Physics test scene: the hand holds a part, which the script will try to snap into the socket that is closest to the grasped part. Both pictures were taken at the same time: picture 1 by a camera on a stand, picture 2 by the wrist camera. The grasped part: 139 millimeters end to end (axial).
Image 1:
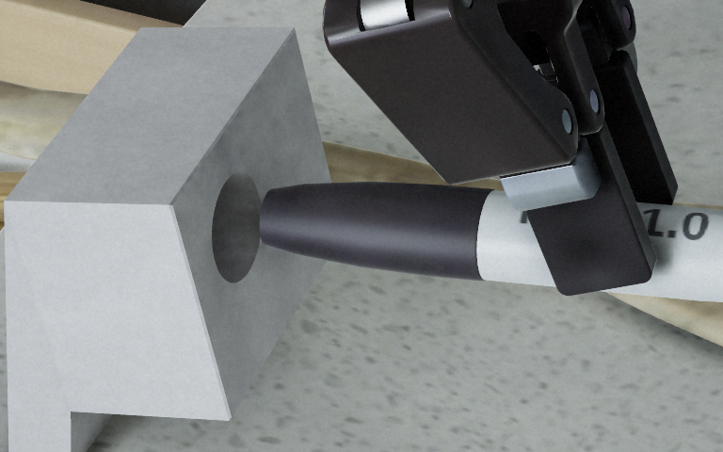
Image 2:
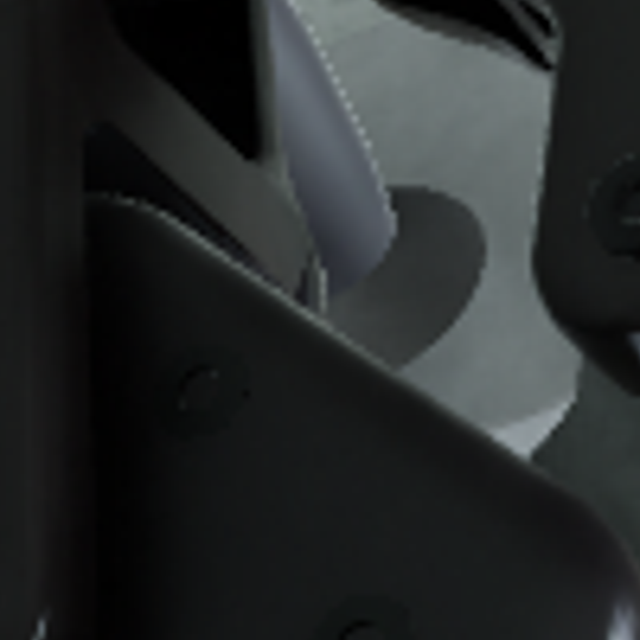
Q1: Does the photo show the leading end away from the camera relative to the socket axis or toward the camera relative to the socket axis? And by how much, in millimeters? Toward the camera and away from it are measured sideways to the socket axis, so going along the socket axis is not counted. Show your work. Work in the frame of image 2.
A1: Image 2: leading end at [331, 256], socket at [353, 289]
Image 1: leading end at [267, 216], socket at [237, 227]
Let g be the gap along the axis, d the offset away from image 2's camera, and s the offset to the right in image 2
s ≈ 0.1 mm
In image 2 it looks 3.8 mm out along the axis: 0.73 g + 0.69 d = 3.8
In image 1 it looks -2.5 mm across the axis (down is positive): 0.6 d + 0.8 s = -2.5
Solving: g = 9.3 mm, d = -4.3 mm
Answer: Toward, 4.3 mm
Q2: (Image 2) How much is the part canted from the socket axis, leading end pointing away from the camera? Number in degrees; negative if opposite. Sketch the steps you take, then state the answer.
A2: If it were straight, the part would be seen about 47° from end-on
It's seen about 54° from end-on
Its tail end leans 54 - 47 = 7° away from the camera, so its leading end points toward the camera
Answer: -7
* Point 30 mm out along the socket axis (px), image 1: [358, 230]
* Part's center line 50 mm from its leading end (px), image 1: [482, 234]
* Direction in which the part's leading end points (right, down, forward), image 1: [-0.96, -0.08, 0.28]
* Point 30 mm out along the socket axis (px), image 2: [213, 87]
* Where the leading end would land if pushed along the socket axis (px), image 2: [371, 314]
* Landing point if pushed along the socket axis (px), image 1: [230, 216]
